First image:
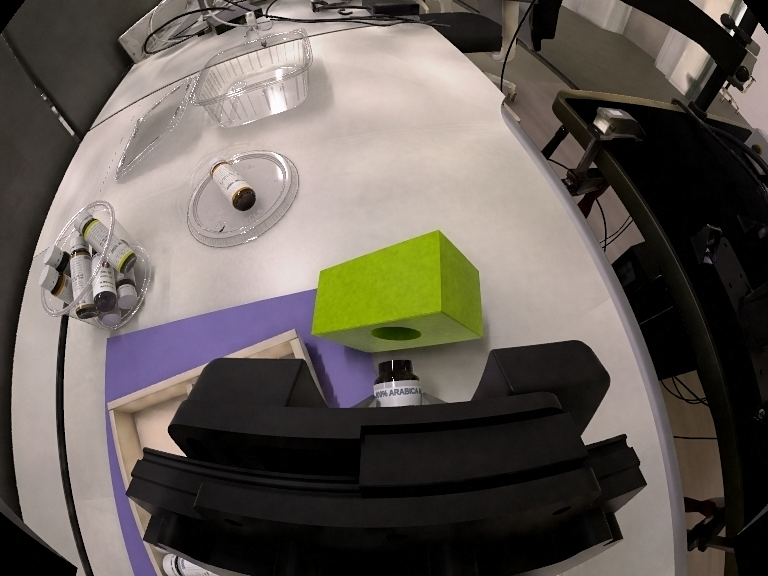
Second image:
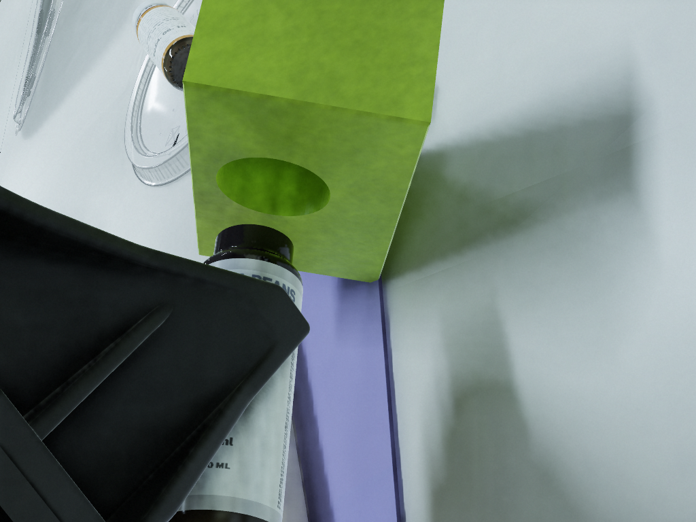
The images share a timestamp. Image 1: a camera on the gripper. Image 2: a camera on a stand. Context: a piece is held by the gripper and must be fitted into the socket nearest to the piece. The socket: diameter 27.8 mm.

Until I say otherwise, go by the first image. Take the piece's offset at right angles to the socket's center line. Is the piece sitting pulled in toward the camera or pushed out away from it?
Pulled in toward the camera, 2.2 mm.
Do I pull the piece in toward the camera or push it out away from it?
Push it out away from the camera, 2.2 mm.
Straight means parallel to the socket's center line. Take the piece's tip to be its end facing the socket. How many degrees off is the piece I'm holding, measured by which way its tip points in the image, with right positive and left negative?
-8°
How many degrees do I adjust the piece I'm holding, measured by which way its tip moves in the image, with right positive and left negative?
8°
